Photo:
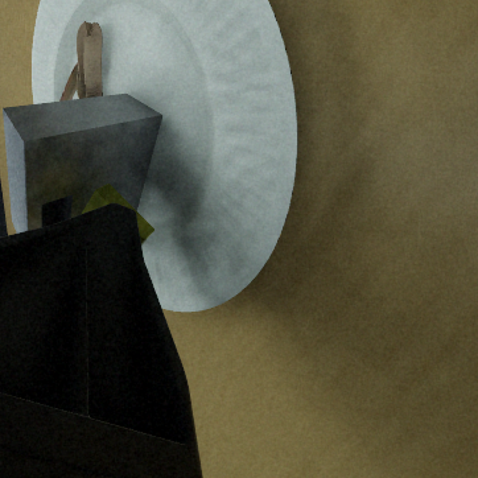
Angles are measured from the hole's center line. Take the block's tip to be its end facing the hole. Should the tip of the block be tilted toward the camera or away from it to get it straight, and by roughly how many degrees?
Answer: Away from the camera, 18°

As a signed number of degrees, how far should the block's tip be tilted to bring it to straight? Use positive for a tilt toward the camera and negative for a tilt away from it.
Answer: -18°

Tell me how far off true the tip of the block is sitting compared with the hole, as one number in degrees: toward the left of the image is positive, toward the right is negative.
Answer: 6°

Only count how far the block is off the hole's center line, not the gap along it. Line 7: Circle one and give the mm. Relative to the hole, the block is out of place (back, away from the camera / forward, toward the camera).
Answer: Forward, toward the camera, 2.0 mm

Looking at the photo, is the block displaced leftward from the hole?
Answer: No
